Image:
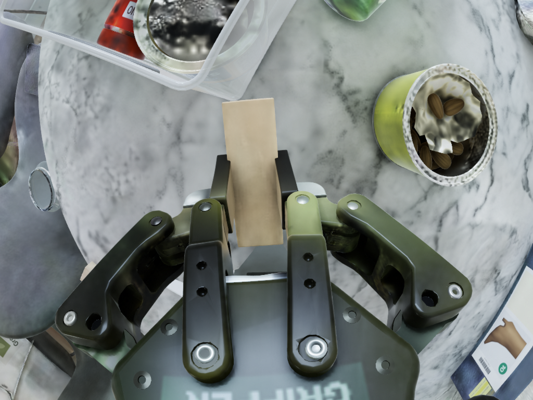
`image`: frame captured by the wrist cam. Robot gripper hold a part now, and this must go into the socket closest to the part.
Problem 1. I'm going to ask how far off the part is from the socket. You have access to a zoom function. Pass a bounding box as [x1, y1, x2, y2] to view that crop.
[130, 20, 430, 320]
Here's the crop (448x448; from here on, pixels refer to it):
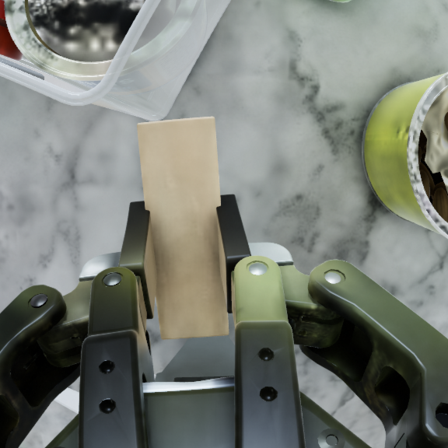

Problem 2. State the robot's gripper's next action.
Swing the part's back end 3 deg away from the camera, pivoting on its leading end. Roll it 3 deg clockwise, as seen from its back end. Move the part 2.7 mm right. Then guide it straight in.

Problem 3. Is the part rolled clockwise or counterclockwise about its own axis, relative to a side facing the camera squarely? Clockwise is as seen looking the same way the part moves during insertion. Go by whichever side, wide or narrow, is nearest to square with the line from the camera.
clockwise

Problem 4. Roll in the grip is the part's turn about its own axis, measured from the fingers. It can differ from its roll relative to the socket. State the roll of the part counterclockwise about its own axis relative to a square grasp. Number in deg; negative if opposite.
-1
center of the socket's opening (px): (205, 388)
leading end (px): (195, 328)
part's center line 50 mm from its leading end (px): (183, 196)
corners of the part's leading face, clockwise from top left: (164, 322), (226, 317), (229, 336), (161, 340)
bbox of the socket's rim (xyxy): [169, 375, 240, 401]
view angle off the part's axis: 63 deg
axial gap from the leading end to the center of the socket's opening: 27.0 mm
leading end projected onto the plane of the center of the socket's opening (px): (199, 389)
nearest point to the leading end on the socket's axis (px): (202, 327)
